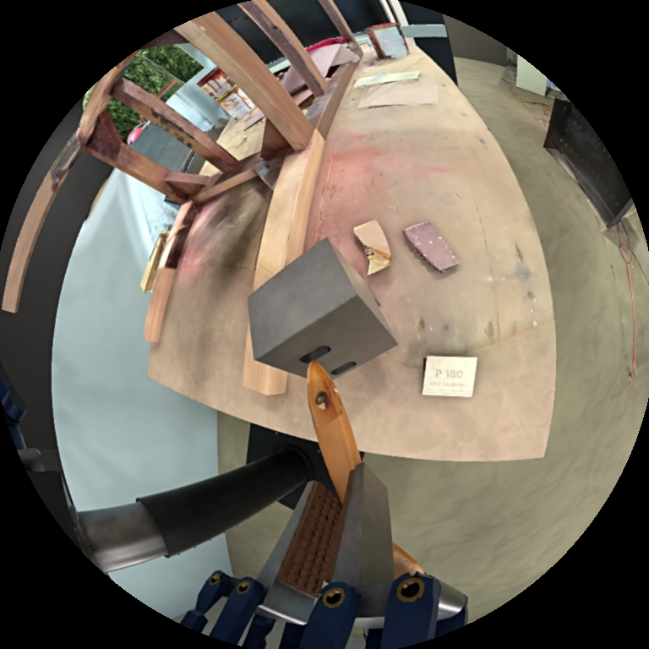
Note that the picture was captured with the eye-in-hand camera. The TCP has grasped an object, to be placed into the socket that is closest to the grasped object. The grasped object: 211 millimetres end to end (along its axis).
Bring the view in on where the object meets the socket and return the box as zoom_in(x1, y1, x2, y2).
zoom_in(240, 300, 390, 450)
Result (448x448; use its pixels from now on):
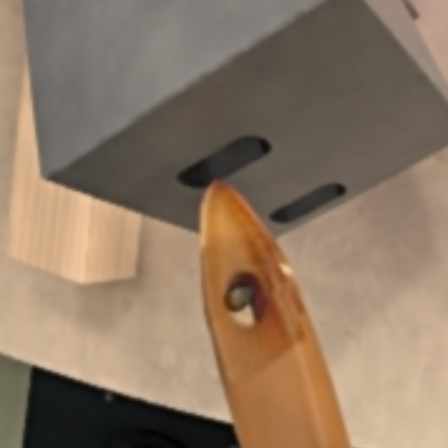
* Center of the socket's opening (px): (224, 163)
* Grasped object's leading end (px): (216, 183)
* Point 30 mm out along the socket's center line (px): (259, 279)
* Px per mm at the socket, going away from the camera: 2.0
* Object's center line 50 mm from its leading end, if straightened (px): (281, 397)
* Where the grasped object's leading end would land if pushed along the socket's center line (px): (208, 156)
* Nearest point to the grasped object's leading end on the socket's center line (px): (231, 189)
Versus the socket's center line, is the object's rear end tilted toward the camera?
Yes
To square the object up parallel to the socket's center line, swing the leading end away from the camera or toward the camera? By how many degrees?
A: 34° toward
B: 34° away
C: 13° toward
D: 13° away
C
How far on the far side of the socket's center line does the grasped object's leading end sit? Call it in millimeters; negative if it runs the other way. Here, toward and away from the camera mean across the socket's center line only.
-5.2
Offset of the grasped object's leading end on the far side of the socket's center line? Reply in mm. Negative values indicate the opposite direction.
-5.2
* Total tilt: 13°
